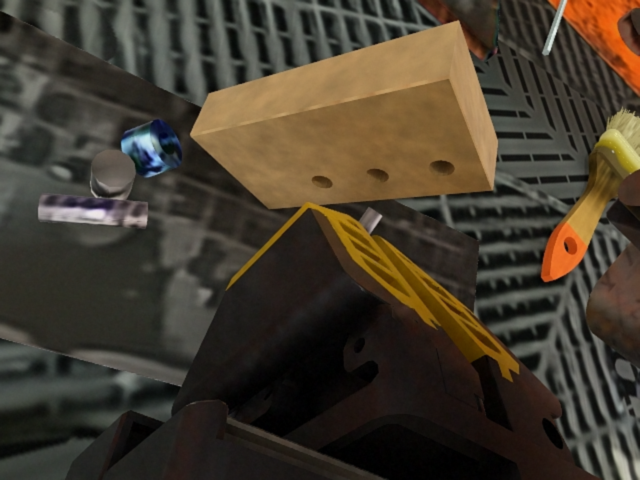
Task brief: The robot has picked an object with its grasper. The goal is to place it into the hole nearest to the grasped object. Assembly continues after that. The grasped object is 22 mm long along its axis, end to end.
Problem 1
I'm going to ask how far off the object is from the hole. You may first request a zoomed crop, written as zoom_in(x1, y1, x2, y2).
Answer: zoom_in(330, 140, 430, 240)
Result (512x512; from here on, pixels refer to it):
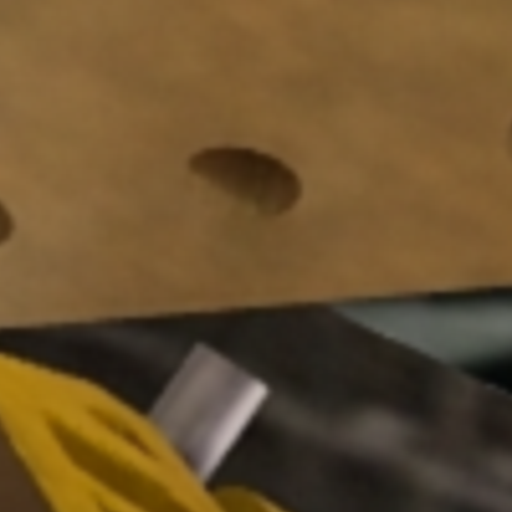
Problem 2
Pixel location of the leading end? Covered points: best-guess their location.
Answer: (233,366)
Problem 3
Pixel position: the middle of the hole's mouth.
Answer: (240,183)
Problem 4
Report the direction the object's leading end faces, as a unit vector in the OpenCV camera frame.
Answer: [0.56, -0.83, -0.08]
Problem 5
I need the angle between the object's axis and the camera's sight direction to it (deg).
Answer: 88°
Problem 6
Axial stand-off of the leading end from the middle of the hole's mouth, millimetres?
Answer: 14 mm
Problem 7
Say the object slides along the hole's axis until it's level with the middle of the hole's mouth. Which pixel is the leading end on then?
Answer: (276,178)
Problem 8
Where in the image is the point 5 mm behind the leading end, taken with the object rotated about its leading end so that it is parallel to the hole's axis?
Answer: (217,436)
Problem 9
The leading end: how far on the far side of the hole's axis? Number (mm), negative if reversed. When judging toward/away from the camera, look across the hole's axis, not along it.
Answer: -1
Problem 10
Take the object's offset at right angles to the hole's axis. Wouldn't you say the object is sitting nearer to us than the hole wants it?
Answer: Yes
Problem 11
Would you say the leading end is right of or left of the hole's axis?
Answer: Right
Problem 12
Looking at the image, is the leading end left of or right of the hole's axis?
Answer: Right
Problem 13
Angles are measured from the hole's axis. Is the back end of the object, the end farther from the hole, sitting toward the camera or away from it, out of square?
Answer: Away from it
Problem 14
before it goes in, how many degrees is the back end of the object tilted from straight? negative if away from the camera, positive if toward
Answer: -28°
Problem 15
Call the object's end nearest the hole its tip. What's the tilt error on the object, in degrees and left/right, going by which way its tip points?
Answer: 21° right
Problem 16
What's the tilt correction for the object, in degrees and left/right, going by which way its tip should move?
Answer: 21° left
